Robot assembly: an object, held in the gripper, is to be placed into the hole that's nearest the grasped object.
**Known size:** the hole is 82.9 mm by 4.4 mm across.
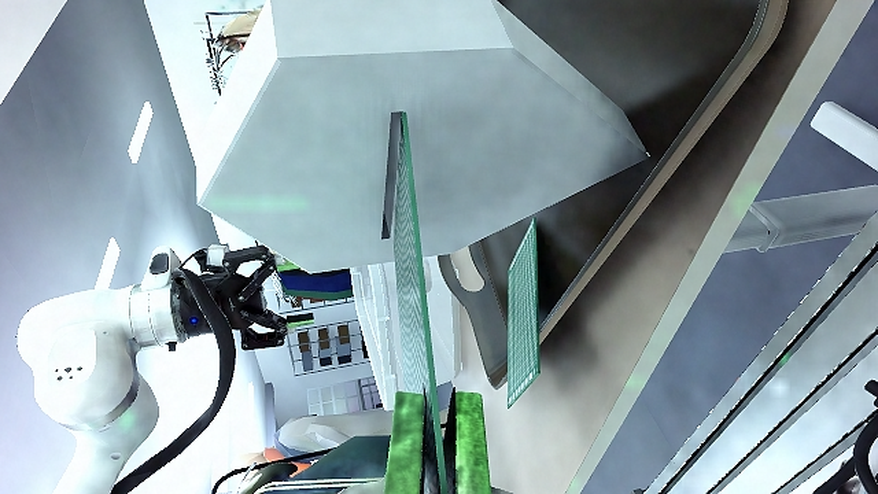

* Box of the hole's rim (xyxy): [381, 111, 403, 239]
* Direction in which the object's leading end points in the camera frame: [-0.11, -0.83, 0.54]
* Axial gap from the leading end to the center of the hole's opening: 6.7 mm
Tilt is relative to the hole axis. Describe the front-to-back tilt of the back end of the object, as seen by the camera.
Leaning toward the camera
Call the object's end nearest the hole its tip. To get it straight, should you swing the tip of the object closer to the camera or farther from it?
closer
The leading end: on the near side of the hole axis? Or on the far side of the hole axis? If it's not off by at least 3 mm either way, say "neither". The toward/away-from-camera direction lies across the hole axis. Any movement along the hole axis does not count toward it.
Near side
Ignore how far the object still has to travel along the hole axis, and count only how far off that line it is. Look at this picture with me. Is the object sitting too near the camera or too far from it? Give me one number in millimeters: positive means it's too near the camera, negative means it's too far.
+6.4 mm
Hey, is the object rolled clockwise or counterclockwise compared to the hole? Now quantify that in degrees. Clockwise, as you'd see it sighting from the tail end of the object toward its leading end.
Counterclockwise, 1°
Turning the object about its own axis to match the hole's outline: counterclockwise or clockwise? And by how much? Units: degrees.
Clockwise, 1°
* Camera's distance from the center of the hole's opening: 22.1 cm
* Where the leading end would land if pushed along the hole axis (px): [395, 174]
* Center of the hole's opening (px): [390, 185]
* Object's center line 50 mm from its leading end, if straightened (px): [426, 295]
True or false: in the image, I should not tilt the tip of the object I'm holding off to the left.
False
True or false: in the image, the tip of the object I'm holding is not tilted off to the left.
True
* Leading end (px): [398, 187]
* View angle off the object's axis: 50°
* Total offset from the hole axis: 7.2 mm
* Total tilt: 8°
